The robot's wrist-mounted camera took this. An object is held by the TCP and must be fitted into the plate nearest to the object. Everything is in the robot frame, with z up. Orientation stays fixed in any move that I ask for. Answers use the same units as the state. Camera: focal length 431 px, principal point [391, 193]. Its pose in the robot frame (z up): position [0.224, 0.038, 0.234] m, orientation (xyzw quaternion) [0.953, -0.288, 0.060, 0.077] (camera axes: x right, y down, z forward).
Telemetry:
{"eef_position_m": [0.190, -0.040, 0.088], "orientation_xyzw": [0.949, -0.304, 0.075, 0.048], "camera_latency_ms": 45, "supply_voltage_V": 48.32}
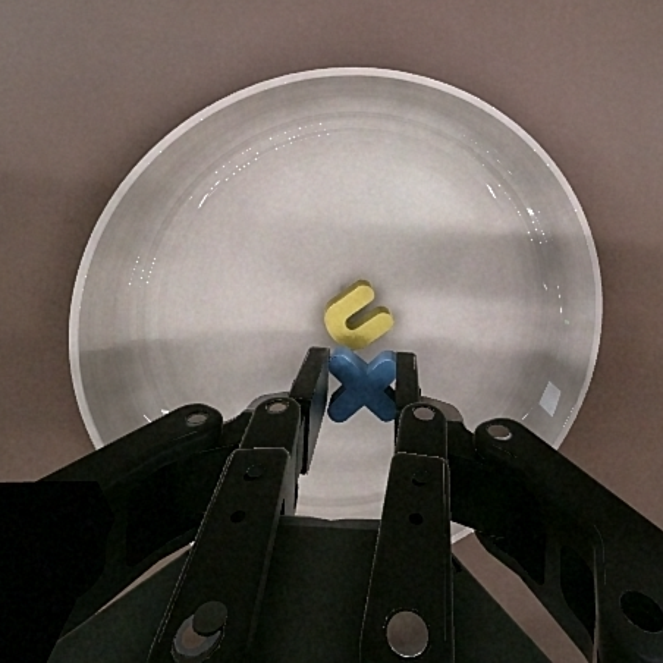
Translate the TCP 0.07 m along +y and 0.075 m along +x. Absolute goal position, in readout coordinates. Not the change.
[0.265, 0.030, 0.088]

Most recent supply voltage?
48.32 V

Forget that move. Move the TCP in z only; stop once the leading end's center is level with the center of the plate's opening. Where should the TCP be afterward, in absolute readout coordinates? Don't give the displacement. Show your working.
Now at [0.190, -0.040, 0.088]
Move by [0.000, 0.000, -0.008]
x: 0.190 + 0.000 = 0.190
y: -0.040 + 0.000 = -0.040
z: 0.088 - 0.008 = 0.080
So: [0.190, -0.040, 0.080]
